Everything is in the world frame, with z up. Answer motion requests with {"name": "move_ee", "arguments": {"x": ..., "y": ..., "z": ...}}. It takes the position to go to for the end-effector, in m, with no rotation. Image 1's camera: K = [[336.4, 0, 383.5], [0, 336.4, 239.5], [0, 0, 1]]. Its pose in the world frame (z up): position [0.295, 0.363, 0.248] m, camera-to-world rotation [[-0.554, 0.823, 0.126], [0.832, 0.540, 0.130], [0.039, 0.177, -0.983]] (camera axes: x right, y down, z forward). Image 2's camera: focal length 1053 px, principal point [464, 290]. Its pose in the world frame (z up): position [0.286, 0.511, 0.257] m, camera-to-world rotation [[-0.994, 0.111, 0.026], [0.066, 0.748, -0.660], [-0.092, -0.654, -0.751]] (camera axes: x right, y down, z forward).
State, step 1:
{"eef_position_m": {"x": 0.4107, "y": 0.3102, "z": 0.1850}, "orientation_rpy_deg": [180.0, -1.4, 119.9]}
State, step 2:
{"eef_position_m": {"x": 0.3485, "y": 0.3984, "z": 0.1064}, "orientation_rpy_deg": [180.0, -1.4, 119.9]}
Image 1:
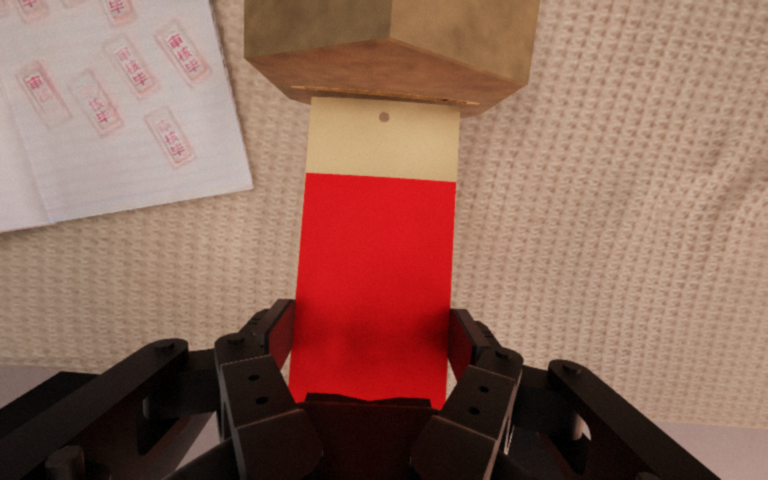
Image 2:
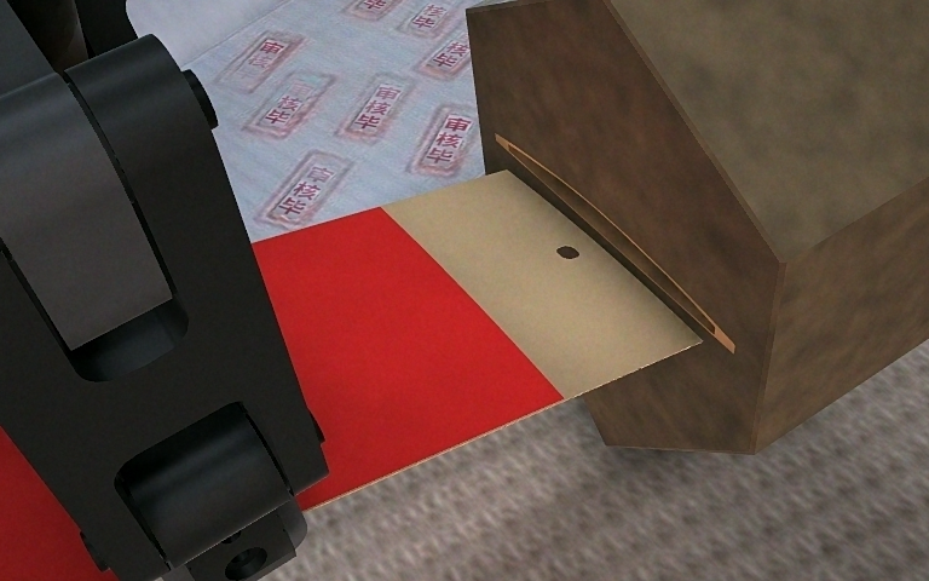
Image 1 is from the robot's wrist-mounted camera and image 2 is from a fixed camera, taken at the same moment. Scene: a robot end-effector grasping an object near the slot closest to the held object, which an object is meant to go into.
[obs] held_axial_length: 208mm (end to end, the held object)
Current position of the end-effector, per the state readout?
{"x": 0.3485, "y": 0.3984, "z": 0.1064}
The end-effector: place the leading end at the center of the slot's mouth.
{"name": "move_ee", "arguments": {"x": 0.3475, "y": 0.3971, "z": 0.1118}}
